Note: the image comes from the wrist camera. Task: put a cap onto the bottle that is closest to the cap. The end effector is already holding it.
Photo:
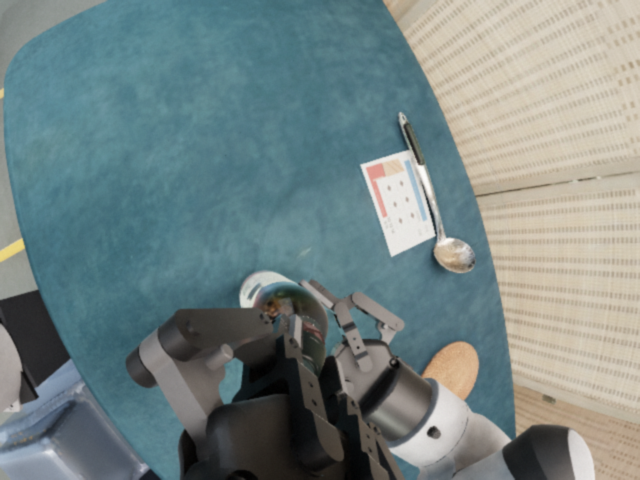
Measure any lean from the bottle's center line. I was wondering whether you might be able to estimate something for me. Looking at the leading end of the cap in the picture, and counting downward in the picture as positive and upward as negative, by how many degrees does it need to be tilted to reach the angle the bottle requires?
+20°
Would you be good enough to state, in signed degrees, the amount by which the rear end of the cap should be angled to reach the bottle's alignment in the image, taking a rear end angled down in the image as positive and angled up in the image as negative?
-20°
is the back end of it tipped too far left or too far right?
left
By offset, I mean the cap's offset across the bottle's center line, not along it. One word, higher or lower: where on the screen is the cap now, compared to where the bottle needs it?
higher
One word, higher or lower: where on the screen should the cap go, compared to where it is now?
lower
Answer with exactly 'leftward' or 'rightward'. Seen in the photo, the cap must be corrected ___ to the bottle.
rightward
